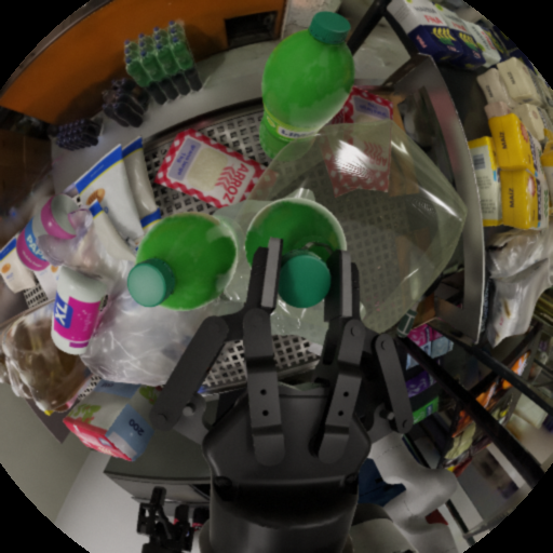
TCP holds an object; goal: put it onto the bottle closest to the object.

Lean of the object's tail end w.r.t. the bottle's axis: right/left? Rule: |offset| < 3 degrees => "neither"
neither

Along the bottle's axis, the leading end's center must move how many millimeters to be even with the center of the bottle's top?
5 mm

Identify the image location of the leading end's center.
(299, 274)

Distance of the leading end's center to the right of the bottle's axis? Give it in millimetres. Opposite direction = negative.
-13

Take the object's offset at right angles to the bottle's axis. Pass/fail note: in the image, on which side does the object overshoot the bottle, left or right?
Left

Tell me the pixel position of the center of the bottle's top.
(319, 263)

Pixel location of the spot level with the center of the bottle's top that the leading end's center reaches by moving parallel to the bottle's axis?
(298, 273)

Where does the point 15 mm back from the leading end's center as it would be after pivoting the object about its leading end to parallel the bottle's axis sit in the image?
(304, 281)

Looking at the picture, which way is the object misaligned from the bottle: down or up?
Down

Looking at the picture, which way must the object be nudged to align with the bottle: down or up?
Up

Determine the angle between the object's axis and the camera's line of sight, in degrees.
18 degrees
